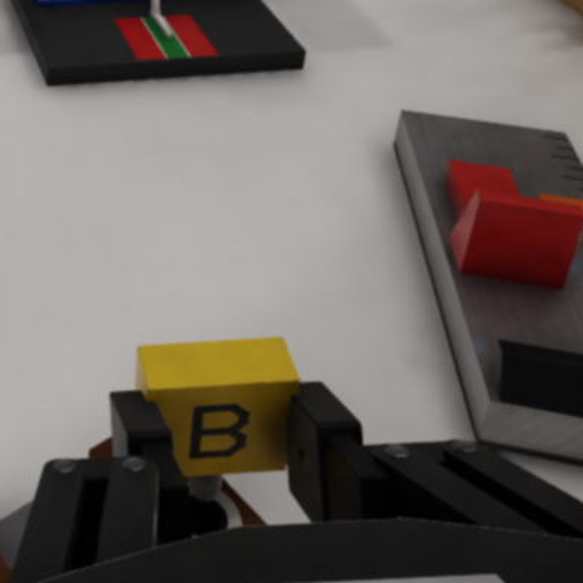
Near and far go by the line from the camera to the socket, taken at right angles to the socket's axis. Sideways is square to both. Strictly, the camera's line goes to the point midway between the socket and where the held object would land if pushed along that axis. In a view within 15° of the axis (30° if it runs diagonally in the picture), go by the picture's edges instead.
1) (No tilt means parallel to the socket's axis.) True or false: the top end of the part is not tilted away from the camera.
True
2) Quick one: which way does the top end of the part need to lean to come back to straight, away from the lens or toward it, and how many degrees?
Away from the lens, 4.5°
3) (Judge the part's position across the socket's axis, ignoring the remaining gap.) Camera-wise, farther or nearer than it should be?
Farther
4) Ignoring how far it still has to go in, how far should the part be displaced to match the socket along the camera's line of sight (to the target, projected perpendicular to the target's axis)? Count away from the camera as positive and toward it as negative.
-3.5 mm
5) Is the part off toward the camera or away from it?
away
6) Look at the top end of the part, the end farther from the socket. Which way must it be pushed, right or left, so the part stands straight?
Right
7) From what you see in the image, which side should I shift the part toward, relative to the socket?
The right
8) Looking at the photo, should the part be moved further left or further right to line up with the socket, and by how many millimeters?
Further right, 0.7 mm
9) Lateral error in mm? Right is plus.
-0.7 mm
